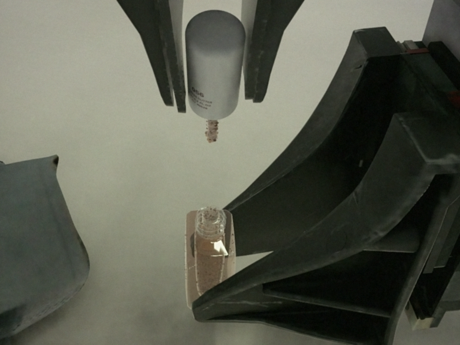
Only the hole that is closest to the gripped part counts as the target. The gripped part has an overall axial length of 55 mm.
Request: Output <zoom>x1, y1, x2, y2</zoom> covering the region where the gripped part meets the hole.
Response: <zoom>70, 0, 340, 270</zoom>
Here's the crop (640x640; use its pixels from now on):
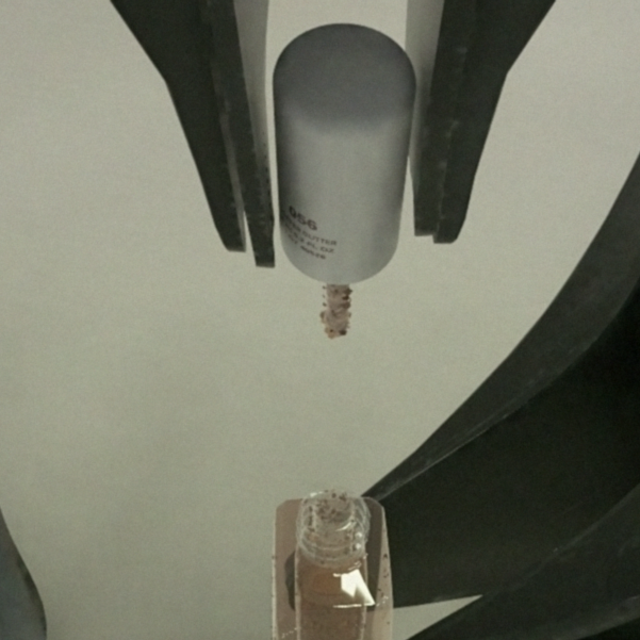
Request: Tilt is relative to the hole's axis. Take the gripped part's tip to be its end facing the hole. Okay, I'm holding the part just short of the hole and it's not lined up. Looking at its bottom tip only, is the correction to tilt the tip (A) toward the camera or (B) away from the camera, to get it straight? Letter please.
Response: A
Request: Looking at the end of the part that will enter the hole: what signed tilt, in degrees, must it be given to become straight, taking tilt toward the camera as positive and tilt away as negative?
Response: 24°
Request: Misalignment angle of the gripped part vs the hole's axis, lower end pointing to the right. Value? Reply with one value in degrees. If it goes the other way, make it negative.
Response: 0
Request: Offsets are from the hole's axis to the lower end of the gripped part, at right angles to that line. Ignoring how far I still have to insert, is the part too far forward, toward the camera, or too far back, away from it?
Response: It's too far back.
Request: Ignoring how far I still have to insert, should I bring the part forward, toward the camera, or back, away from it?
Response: I should bring it forward.
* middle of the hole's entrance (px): (333, 507)
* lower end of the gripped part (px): (335, 330)
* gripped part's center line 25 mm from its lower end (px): (338, 236)
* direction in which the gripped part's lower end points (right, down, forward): [-0.05, 0.40, 0.91]
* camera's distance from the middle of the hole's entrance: 18.8 cm
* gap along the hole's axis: 35.2 mm
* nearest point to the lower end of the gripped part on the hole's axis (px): (336, 338)
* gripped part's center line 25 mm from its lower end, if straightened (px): (337, 178)
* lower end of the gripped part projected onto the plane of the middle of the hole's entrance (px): (333, 499)
